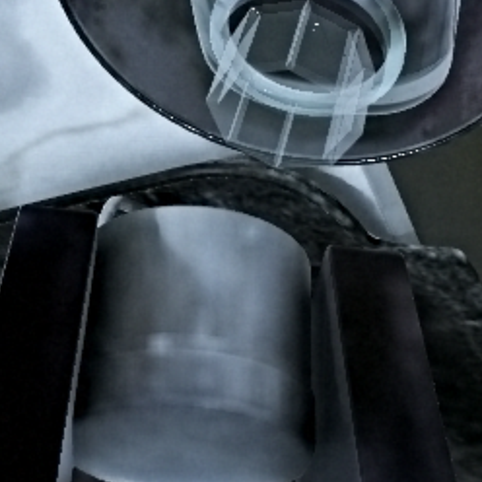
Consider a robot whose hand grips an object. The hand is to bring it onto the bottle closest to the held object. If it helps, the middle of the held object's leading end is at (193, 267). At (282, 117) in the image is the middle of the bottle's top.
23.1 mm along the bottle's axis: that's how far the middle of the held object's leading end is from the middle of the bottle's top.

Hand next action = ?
Tilt the object's back end 13° to the left and 3° nearer to the camera, pivoting on its leading end. Move the object 4.3 mm to the right. Then slide it straight on.
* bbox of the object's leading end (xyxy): [78, 203, 310, 320]
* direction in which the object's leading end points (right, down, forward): [0.07, -0.78, 0.63]
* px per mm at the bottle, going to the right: 8.8
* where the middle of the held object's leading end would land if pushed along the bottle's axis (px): (247, 106)
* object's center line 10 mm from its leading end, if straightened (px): (165, 353)
